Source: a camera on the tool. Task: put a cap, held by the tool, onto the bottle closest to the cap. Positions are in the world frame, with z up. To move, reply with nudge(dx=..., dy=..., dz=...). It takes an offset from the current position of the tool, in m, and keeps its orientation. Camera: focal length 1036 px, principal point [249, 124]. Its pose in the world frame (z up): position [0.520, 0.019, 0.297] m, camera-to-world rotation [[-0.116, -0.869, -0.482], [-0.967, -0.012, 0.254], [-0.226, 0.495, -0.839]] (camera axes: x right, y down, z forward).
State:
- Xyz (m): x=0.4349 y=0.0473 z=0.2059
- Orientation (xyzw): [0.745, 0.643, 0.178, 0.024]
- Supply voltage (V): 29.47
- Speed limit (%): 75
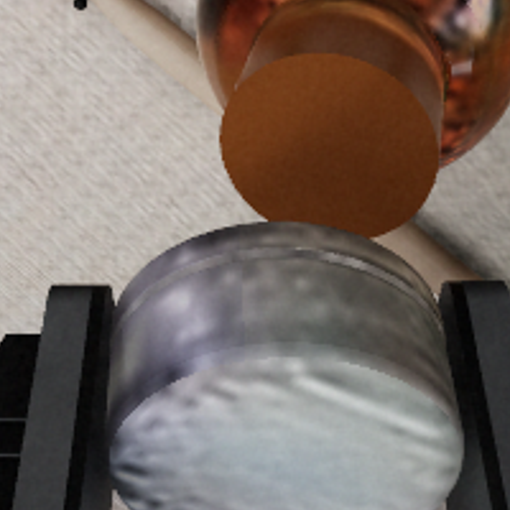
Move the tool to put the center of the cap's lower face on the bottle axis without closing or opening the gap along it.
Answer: nudge(dx=0.0035, dy=-0.0002, dz=0.0000)
